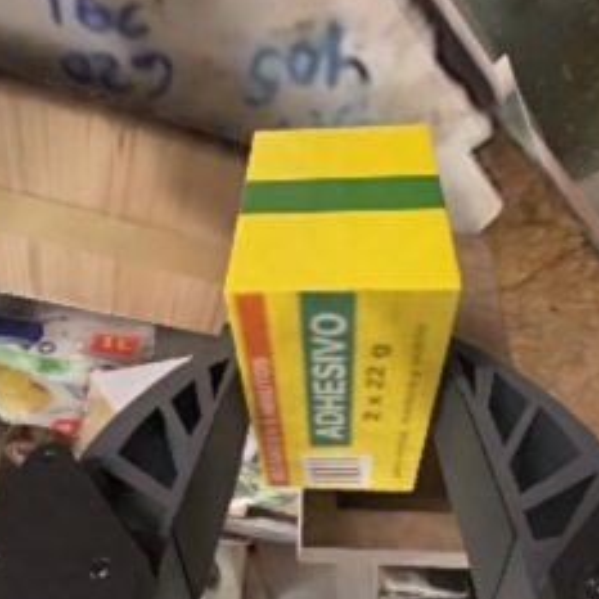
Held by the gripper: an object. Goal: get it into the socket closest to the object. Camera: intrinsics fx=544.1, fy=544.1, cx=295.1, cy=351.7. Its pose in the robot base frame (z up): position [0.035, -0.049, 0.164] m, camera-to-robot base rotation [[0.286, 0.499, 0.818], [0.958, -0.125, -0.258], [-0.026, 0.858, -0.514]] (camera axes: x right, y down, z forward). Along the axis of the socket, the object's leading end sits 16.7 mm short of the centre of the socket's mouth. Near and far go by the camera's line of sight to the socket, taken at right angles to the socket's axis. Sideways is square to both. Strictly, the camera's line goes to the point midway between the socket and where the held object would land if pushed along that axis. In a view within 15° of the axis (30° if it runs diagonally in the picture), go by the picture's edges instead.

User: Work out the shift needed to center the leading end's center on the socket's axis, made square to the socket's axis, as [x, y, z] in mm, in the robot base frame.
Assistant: [7.2, 21.3, -1.8]
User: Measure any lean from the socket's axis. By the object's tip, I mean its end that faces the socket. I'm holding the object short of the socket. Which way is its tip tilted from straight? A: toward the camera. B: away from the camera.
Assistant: A
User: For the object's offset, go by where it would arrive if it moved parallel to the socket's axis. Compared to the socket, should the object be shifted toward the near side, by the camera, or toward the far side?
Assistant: Toward the far side, 9.8 mm.
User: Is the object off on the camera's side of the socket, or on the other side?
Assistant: the camera's side
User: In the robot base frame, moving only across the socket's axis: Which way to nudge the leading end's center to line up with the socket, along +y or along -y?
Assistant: +y
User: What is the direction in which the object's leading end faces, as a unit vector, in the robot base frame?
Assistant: [0.97, -0.21, 0.16]
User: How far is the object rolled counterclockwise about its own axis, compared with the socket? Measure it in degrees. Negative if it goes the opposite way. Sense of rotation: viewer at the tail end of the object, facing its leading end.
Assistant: -1
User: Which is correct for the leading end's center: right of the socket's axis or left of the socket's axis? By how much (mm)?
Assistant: Left, 20.4 mm
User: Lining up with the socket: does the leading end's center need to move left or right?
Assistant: Right
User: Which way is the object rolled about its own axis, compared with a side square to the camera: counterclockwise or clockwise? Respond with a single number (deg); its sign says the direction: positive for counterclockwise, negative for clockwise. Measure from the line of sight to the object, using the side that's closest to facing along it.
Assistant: -1
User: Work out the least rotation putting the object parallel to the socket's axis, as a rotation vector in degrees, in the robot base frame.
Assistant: [3, 9, -6]
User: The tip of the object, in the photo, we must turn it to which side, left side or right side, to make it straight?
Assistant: left
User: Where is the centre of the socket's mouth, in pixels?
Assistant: (399, 426)
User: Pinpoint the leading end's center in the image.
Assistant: (338, 408)
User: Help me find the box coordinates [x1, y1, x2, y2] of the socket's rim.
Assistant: [334, 351, 474, 514]
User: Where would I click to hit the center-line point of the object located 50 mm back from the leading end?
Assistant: (336, 292)
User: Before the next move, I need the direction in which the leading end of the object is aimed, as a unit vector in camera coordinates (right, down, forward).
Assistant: [0.07, 0.64, 0.76]
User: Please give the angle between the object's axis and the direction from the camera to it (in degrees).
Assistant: 34°
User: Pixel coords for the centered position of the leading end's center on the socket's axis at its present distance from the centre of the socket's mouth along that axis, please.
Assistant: (409, 405)
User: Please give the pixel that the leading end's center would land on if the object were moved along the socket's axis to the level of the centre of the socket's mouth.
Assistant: (333, 429)
